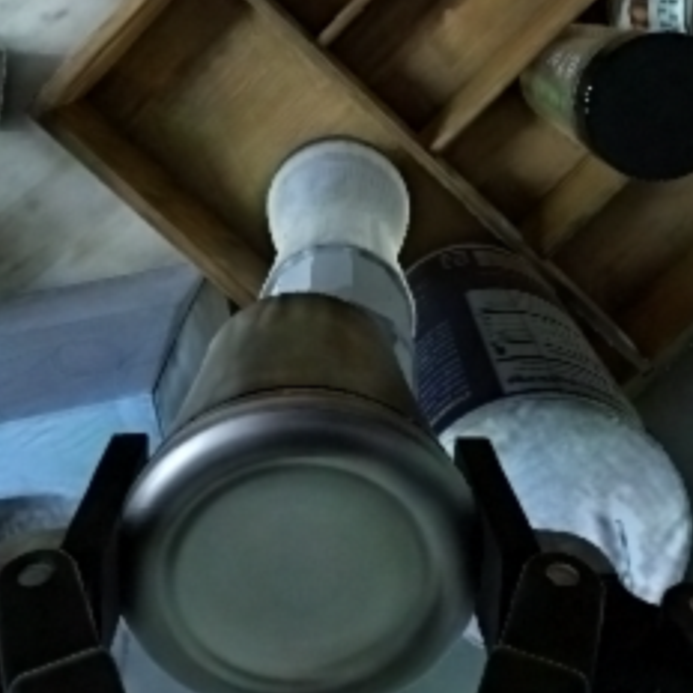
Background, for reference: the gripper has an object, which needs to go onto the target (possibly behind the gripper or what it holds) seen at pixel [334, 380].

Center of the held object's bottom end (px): (301, 380)
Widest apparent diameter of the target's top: 169 px
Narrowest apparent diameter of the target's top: 157 px
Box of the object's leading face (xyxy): [202, 289, 398, 465]
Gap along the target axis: 4.6 mm
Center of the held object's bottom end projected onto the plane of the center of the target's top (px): (302, 371)
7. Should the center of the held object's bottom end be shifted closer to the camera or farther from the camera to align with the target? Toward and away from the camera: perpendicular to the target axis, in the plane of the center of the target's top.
Farther
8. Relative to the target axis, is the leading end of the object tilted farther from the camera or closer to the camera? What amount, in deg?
Closer, 4°
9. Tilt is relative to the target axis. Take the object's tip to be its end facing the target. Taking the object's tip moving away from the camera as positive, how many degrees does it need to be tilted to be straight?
4°
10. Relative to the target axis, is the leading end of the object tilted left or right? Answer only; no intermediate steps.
Left
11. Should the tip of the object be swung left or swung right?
It should be swung right.
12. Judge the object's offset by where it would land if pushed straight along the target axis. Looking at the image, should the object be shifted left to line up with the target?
No
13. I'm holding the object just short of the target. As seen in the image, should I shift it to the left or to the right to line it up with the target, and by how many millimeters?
To the right, 8.3 mm
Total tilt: 5°
